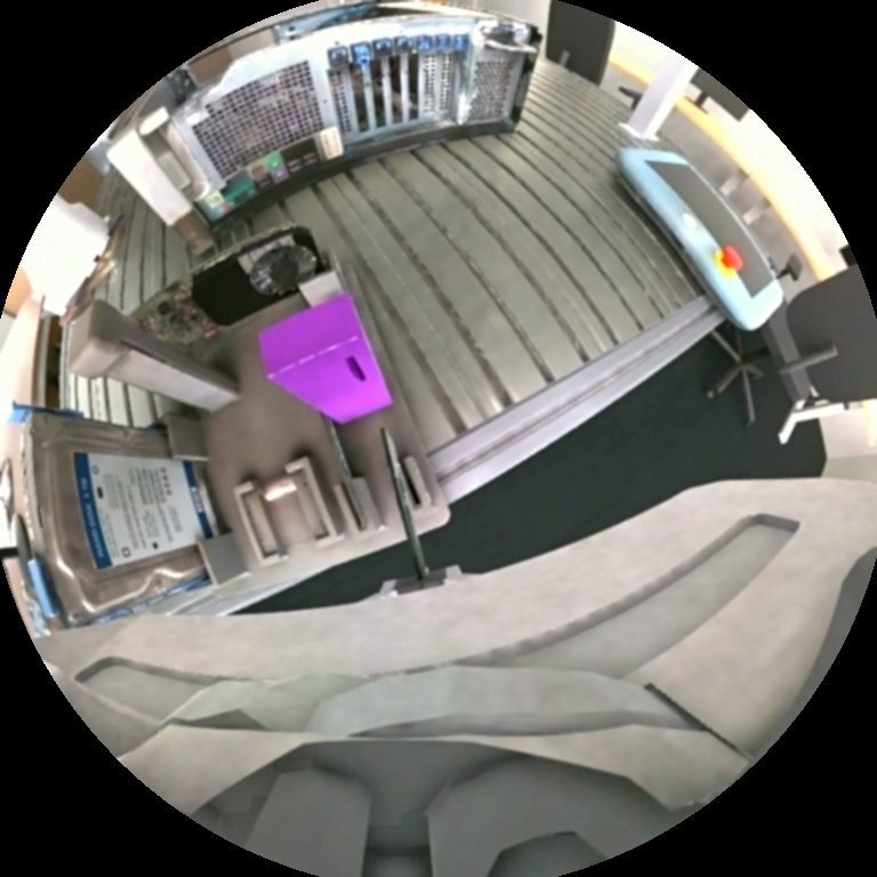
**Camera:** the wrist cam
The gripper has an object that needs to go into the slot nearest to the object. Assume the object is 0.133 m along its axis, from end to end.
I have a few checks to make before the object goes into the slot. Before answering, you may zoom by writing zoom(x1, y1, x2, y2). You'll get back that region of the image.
zoom(220, 230, 610, 620)
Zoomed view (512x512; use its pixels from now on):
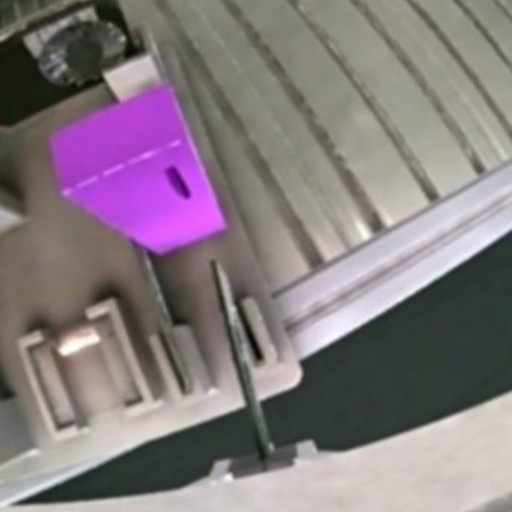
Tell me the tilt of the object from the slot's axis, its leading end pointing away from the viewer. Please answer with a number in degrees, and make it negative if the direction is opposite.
+2
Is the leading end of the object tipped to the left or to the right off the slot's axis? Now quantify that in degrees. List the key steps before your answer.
Leading end at [219, 268]
50 mm back along its center line: [256, 418]
If it were straight, that would be at [277, 410]
The difference has a component of 21.9 px to the left
At about 3.1 px/mm, that's 21.9 / 3.1 = 7.1 mm
Its rear end leans asin(7.1 / 50) = 8° that way, so its leading end points to the right
Answer: right, 8°
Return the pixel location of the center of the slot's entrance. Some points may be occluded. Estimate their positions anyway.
[178, 185]
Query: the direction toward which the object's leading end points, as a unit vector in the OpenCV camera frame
[-0.25, -0.96, 0.13]
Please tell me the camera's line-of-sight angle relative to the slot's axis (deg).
68°
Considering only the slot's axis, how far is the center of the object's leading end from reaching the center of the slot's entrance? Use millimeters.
30.7 mm
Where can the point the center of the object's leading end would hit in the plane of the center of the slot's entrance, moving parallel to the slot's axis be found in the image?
[187, 185]
